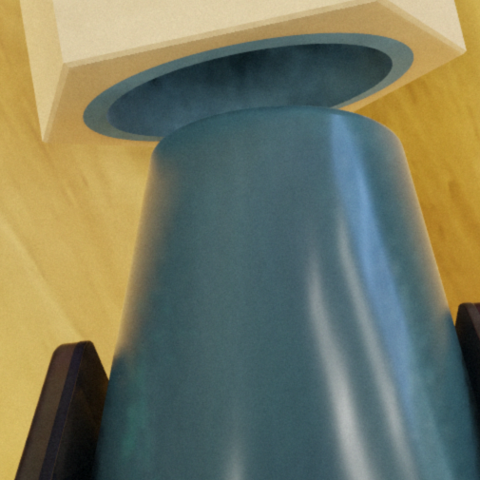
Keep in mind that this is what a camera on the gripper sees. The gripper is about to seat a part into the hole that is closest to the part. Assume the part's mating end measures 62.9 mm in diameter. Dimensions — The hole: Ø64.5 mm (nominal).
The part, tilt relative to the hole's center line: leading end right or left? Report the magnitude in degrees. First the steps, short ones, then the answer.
Leading end at (277, 156)
50 mm back along its center line: (288, 396)
If it were straight, that would be at (323, 383)
The difference has a component of 35.4 px left
At about 4.9 px/mm, that's 35.4 / 4.9 = 7.2 mm
Its tail end leans asin(7.2 / 50) = 8° that way, so its leading end points right
Final answer: right, 8°
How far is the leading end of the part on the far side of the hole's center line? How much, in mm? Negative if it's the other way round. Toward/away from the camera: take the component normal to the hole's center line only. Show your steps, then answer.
Leading end at (277, 156), hole at (252, 99)
Gap along the axis ≈ 14.5 mm
Pushed straight in, it lands at (264, 94)
Its miss has a component of 2.4 px closer to the camera
Scale that way ≈ 1.13 px/mm
Offset = 2.4 / 1.13 = 2.1 mm
Final answer: -2.1
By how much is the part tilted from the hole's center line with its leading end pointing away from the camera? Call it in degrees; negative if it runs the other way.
13
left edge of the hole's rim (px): (113, 126)
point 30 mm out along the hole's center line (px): (278, 227)
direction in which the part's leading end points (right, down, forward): [-0.05, -0.95, 0.32]
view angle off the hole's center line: 75°
